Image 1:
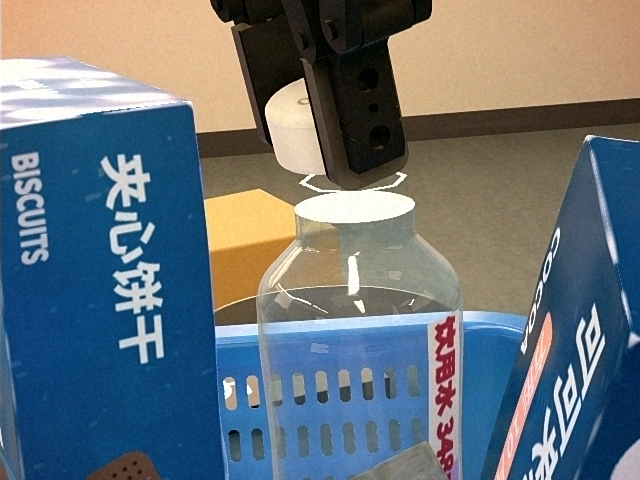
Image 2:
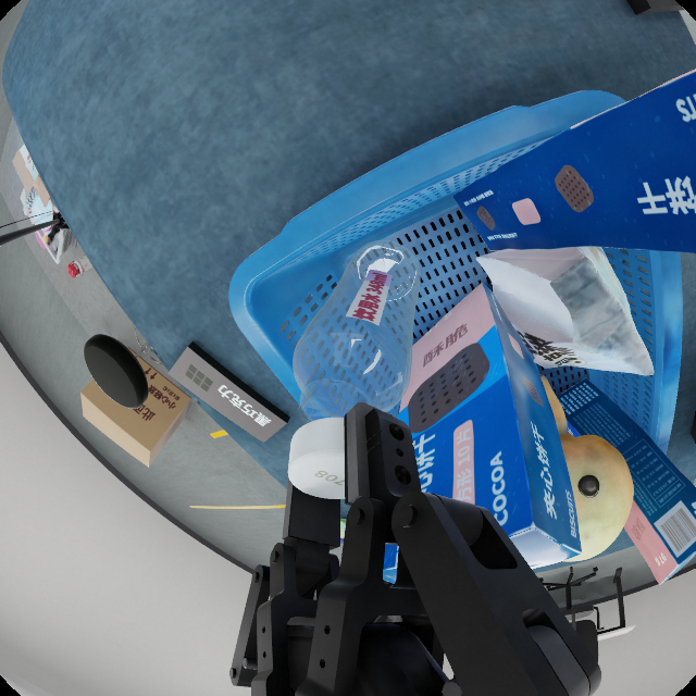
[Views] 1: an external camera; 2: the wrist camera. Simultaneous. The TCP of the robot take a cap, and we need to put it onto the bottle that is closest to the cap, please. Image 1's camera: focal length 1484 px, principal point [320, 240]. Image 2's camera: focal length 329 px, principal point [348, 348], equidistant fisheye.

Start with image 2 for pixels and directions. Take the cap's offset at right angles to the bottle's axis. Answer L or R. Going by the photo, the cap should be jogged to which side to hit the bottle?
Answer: L
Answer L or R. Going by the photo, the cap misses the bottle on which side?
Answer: R
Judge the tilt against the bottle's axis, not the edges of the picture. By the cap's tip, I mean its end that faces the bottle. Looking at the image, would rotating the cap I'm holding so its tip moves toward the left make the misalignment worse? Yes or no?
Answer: Yes
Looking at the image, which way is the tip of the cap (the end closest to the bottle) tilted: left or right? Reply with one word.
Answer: left
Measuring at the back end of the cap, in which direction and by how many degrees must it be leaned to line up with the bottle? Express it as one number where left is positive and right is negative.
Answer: +15°
